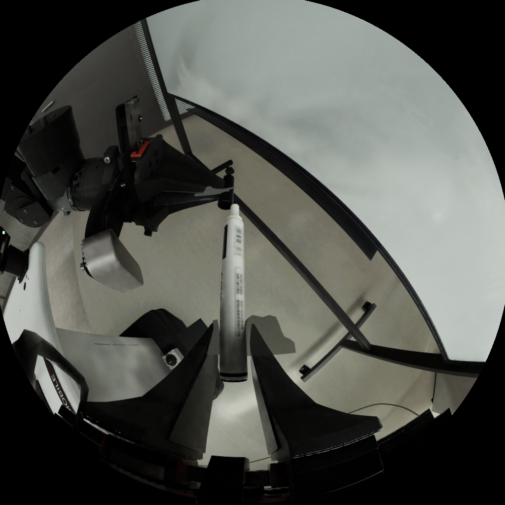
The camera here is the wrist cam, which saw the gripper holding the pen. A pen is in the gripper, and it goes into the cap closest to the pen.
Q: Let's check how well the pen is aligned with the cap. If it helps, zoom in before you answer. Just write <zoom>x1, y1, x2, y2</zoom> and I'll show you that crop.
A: <zoom>170, 170, 270, 270</zoom>
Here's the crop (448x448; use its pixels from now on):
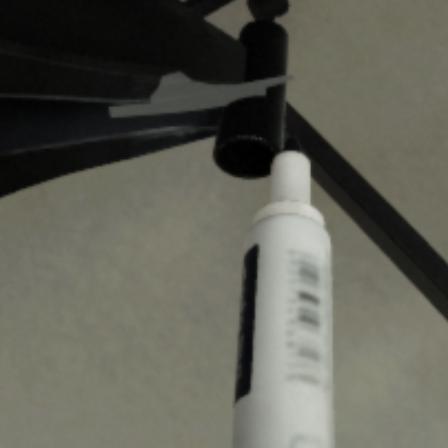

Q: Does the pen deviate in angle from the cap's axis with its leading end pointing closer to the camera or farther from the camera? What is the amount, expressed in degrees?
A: 8° farther

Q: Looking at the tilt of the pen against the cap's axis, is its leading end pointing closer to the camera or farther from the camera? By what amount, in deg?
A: 8° farther

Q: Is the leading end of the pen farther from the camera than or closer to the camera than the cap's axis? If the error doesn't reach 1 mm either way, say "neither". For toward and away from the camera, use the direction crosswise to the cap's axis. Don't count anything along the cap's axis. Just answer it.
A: Closer

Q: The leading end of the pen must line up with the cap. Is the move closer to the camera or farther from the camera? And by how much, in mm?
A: 8 mm farther

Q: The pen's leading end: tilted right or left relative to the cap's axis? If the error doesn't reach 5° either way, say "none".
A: none

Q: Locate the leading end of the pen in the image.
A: x=292, y=137

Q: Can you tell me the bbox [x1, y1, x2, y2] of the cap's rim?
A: [218, 140, 275, 176]

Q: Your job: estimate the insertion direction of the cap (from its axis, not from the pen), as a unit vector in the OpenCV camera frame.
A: [0.01, -0.92, 0.40]

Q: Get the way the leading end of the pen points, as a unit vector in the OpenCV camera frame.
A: [-0.04, -0.86, 0.51]

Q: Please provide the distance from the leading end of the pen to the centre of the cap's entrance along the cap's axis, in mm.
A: 0

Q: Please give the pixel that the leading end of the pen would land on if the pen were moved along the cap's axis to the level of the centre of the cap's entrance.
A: x=292, y=136
